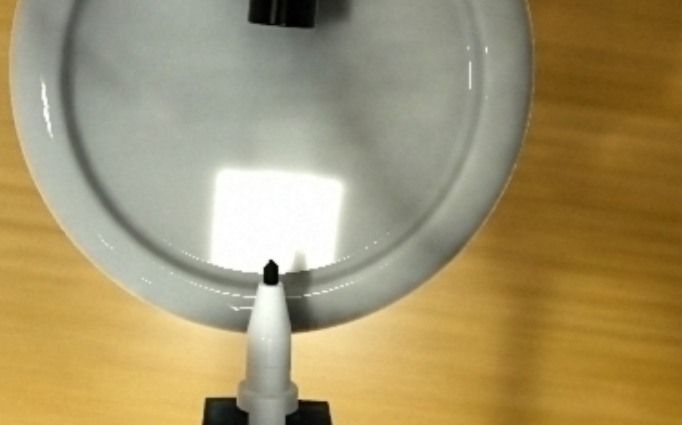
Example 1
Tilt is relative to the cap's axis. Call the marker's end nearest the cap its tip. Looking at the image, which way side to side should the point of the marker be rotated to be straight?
Right
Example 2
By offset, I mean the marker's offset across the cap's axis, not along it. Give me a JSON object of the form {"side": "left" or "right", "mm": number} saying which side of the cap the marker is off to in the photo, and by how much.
{"side": "right", "mm": 2}
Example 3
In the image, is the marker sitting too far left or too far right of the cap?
Right
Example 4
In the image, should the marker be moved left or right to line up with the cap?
Left
